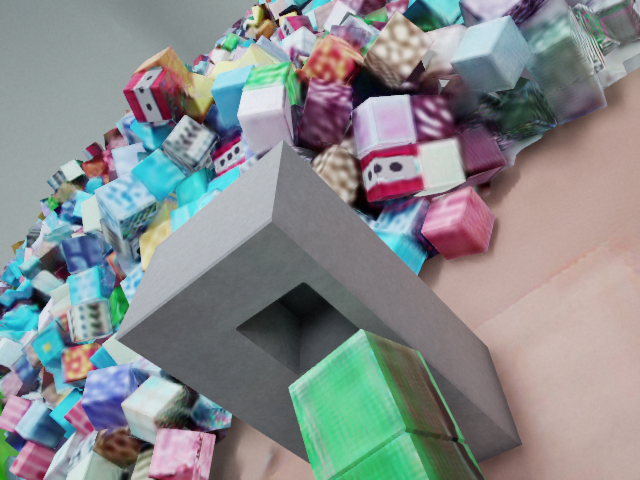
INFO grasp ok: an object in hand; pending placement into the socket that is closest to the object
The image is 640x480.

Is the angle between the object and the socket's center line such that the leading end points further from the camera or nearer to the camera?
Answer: nearer
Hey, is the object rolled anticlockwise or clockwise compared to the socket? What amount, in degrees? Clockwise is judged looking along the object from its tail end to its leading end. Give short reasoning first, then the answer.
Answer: Across its leading end, its midline runs from (320, 394) to (392, 339)
Matched to the socket, that would run from (318, 394) to (394, 340)
So it's rolled about 4° anticlockwise
Answer: anticlockwise, 4 degrees
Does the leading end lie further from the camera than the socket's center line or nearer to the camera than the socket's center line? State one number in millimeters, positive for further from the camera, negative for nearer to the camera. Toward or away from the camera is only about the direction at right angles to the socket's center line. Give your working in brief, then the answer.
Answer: Leading end at (355, 368), socket at (300, 331)
Gap along the axis ≈ 16.5 mm
Pushed straight in, it lands at (351, 311)
Its miss has a component of 20.5 px nearer to the camera
Scale that way ≈ 3.15 px/mm
Offset = 20.5 / 3.15 = 6.5 mm
Answer: -6.5
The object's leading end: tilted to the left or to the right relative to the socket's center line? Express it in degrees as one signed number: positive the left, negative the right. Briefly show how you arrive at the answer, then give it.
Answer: Leading end at (355, 368)
10 mm back along its center line: (373, 413)
If it were straight, that would be at (358, 410)
The difference has a component of 16.0 px to the right
At about 5.39 px/mm, that's 16.0 / 5.39 = 3.0 mm
Its tail end leans asin(3.0 / 10) = 17° that way, so its leading end points to the left
Answer: 17
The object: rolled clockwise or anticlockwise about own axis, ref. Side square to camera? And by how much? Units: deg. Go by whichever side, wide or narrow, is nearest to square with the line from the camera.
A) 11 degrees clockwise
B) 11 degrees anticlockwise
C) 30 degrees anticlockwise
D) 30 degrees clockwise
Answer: C
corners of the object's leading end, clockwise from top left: (286, 386), (360, 326), (420, 350), (350, 401)
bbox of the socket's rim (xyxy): [234, 281, 366, 375]
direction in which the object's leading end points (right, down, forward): [-0.29, -0.68, 0.67]
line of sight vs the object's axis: 63 degrees
